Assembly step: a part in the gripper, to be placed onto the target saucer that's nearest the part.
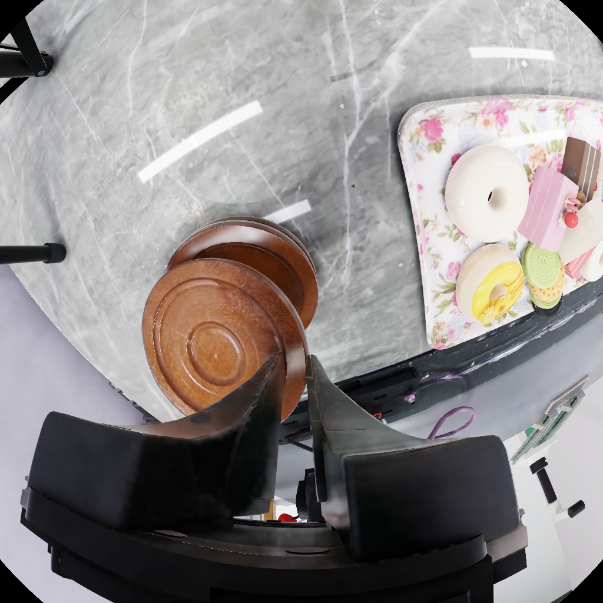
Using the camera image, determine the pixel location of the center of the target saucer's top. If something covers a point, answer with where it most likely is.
[238, 300]

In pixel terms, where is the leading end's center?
[220, 350]

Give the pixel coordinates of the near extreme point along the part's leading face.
[251, 266]

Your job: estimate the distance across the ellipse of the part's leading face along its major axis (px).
178 px

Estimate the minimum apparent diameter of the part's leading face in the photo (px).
145 px

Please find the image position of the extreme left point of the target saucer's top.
[163, 281]

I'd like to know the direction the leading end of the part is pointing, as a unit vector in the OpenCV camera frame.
[0.21, -0.19, 0.96]

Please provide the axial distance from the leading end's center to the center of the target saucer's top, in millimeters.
41.2 mm

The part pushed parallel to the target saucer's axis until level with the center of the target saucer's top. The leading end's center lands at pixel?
[229, 309]

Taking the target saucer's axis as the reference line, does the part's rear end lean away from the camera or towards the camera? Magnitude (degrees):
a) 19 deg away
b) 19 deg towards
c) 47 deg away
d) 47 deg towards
b

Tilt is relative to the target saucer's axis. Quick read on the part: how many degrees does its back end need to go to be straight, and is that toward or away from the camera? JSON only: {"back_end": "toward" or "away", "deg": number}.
{"back_end": "away", "deg": 19}

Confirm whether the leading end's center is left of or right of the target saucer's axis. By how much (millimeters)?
left, 4.8 mm

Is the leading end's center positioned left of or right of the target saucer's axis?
left

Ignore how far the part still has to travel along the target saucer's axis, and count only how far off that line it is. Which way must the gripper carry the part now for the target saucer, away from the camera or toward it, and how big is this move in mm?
Toward the camera, 9.8 mm.

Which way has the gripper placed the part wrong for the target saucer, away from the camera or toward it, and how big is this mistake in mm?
Away from the camera, 9.8 mm.

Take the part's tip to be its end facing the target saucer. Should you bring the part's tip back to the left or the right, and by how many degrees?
The left, 22°

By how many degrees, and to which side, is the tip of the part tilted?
22° to the right
